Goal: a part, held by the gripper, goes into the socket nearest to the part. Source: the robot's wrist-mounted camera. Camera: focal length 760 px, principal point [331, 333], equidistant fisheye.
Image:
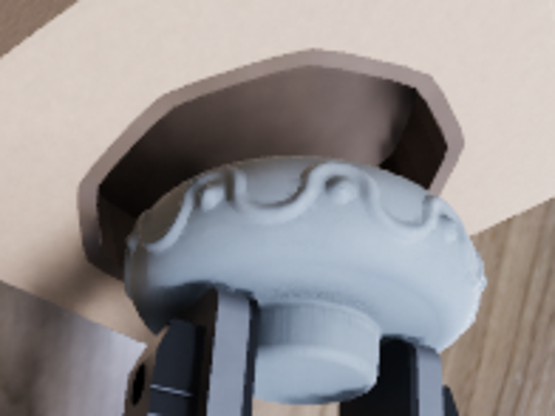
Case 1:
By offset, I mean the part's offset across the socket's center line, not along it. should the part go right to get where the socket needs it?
no
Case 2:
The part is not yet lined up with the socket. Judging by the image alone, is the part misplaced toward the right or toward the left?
Toward the right
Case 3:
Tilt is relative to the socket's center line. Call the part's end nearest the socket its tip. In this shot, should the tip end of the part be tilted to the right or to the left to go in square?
It should be tilted to the left.
